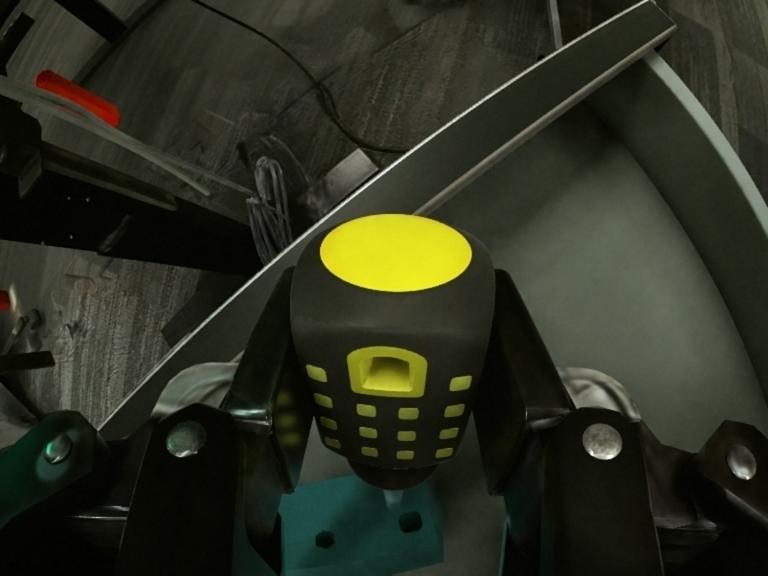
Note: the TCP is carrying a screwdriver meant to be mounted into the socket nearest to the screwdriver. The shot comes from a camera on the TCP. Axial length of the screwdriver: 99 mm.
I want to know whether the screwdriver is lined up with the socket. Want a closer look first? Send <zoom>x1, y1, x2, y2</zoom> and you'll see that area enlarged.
<zoom>360, 430, 460, 530</zoom>
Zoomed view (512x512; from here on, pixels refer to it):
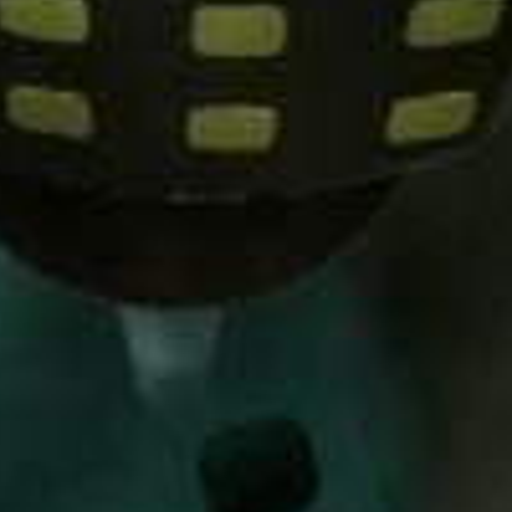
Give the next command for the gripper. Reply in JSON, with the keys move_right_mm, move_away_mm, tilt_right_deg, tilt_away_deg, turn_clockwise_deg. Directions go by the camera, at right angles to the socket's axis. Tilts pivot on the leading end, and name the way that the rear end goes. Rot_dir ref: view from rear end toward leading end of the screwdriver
{"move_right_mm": 3.4, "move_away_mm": -5.2, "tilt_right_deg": -8, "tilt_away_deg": 9, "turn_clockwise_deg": 0}
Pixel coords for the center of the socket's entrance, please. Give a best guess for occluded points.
(257, 470)
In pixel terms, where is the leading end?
(168, 388)
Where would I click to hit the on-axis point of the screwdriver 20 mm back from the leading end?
(170, 268)
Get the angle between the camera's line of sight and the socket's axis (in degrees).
25 degrees
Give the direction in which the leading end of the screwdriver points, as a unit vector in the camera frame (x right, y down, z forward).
[0.01, 0.80, 0.60]
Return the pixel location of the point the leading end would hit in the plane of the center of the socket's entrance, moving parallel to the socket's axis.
(184, 426)
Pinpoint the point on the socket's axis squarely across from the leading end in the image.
(244, 434)
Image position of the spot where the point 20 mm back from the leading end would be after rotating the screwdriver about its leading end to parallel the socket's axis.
(107, 240)
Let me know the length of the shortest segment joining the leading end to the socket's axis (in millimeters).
6 mm
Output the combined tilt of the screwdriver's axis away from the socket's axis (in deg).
12 degrees
